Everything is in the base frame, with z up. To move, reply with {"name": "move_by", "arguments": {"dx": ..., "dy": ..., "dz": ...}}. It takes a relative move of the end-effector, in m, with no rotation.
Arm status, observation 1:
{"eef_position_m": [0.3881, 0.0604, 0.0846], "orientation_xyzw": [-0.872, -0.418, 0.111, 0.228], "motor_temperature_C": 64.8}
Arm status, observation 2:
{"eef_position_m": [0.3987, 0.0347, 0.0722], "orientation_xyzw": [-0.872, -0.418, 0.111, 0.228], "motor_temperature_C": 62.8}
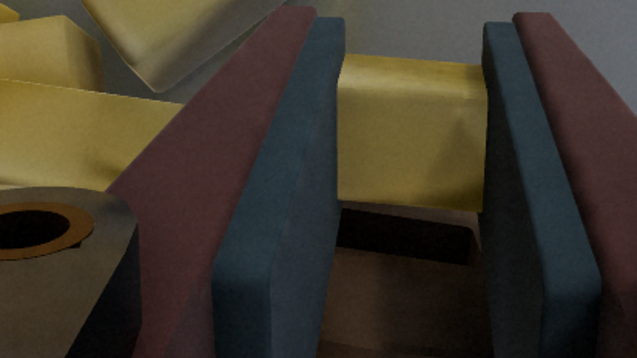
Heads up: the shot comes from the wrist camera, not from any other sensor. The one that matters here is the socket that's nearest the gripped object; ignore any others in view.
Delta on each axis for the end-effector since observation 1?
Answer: [0.0106, -0.0257, -0.0124]
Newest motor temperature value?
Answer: 62.8 C
